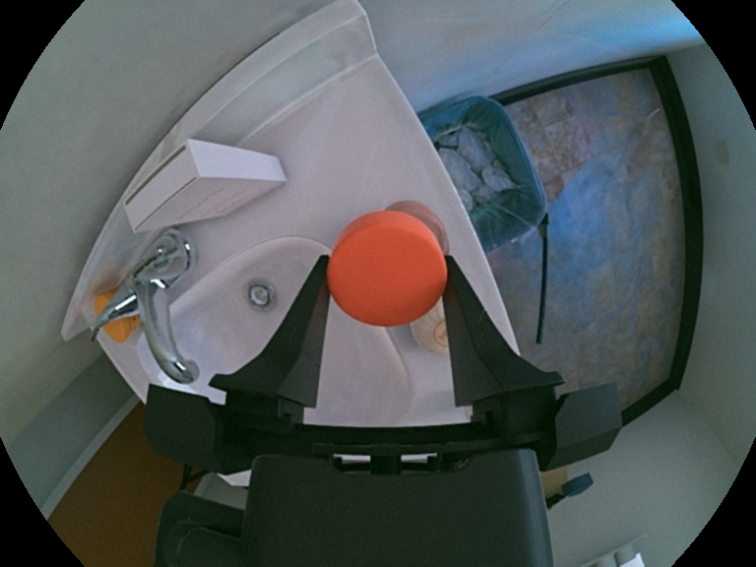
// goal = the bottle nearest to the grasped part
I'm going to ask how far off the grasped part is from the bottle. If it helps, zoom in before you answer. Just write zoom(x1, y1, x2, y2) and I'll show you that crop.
zoom(280, 170, 480, 370)
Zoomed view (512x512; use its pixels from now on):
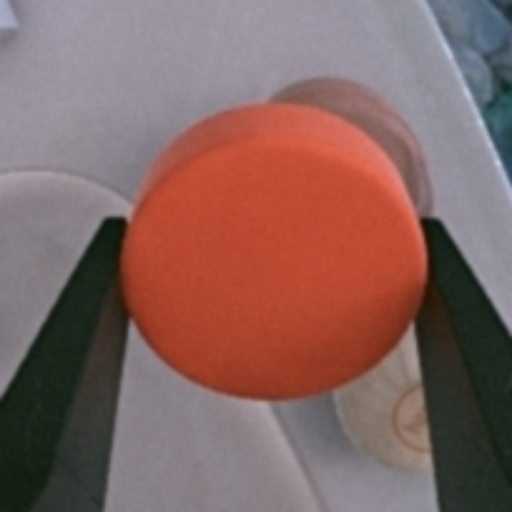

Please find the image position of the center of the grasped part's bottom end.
(272, 238)

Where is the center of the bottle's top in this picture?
(331, 208)

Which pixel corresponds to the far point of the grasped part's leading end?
(267, 351)

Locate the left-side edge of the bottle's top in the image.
(228, 203)

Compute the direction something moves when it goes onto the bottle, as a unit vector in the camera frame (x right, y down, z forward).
[0.08, -0.38, 0.92]

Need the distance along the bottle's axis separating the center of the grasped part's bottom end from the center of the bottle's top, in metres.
0.0280 m

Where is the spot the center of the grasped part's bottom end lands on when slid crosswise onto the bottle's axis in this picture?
(334, 247)

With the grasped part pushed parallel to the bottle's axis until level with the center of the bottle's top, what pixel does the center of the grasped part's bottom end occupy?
(278, 201)

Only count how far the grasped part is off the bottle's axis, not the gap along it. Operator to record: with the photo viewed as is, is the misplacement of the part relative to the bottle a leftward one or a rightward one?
Leftward

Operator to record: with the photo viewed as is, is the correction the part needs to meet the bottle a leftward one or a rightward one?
Rightward

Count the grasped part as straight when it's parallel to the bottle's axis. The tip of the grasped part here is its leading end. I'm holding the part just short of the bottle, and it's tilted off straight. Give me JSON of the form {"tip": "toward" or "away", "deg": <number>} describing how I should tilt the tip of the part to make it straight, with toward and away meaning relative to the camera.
{"tip": "away", "deg": 10}

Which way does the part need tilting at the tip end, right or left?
Right
